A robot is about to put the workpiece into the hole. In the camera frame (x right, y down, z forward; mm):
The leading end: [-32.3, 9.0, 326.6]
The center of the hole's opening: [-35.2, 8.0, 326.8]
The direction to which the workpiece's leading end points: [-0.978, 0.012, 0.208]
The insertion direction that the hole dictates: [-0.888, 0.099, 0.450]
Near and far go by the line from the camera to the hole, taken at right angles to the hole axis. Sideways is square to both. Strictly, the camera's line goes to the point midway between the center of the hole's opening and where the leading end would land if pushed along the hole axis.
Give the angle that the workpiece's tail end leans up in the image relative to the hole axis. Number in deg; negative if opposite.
-5.3
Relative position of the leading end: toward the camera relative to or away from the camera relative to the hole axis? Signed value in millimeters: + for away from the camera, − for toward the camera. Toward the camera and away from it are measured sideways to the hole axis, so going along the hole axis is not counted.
1.1
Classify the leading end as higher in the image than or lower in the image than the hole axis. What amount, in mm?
Lower, 1.3 mm
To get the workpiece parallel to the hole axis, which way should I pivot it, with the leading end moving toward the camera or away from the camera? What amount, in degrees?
Away, 14.8°
